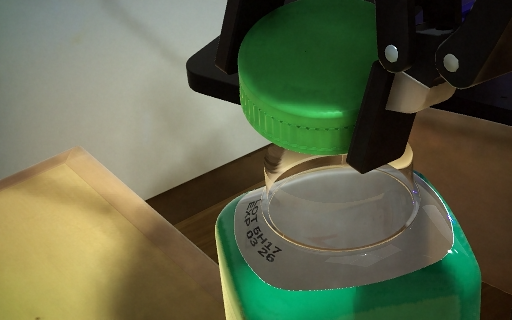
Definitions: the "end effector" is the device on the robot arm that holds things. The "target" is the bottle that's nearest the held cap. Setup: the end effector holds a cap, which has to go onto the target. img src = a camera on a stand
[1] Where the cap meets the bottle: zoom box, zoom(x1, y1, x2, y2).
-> zoom(170, 0, 480, 310)
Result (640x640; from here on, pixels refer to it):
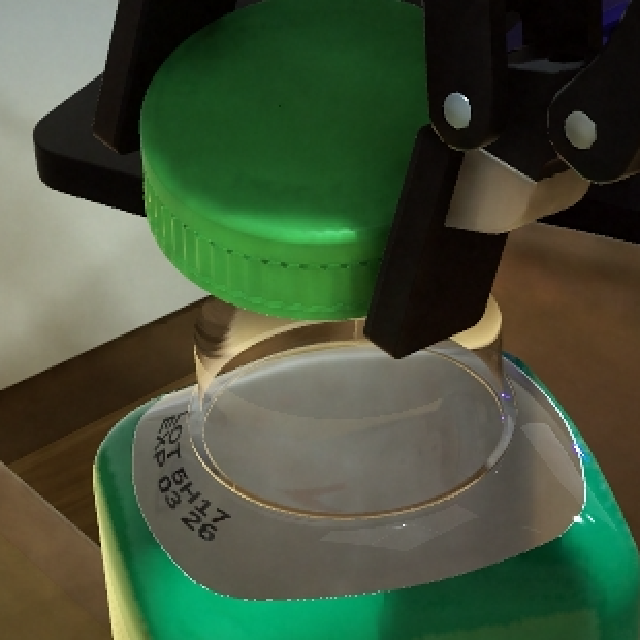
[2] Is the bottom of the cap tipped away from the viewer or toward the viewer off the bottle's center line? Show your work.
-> If it were straight, the cap would be seen about 58° from end-on
It's seen about 46° from end-on
Its top leans 58 - 46 = 12° toward the viewer, so its bottom points away from the viewer
Answer: away
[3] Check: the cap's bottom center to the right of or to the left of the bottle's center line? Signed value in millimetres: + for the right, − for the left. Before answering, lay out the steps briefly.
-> Bottom at (327, 187), bottle at (351, 405)
Gap along the axis ≈ 43.2 mm
Pushed straight on, it lands at (338, 401)
Its miss has a component of 12.9 px to the left
Scale that way ≈ 5.85 px/mm
Offset = 12.9 / 5.85 = 2.2 mm
Answer: -2.2
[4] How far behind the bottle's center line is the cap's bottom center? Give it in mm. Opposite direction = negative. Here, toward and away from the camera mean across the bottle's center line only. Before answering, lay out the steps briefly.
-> Bottom at (327, 187), bottle at (351, 405)
Gap along the axis ≈ 43.2 mm
Pushed straight on, it lands at (338, 401)
Its miss has a component of 4.5 px away from the viewer
Scale that way ≈ 3.51 px/mm
Offset = 4.5 / 3.51 = 1.3 mm
Answer: +1.3
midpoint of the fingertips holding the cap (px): (276, 251)
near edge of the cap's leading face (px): (333, 321)
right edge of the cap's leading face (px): (511, 178)
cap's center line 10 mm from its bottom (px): (325, 141)
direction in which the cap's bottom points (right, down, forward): [0.08, 0.68, 0.73]
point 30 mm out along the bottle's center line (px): (344, 259)
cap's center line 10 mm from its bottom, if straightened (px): (324, 133)
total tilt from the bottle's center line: 12°
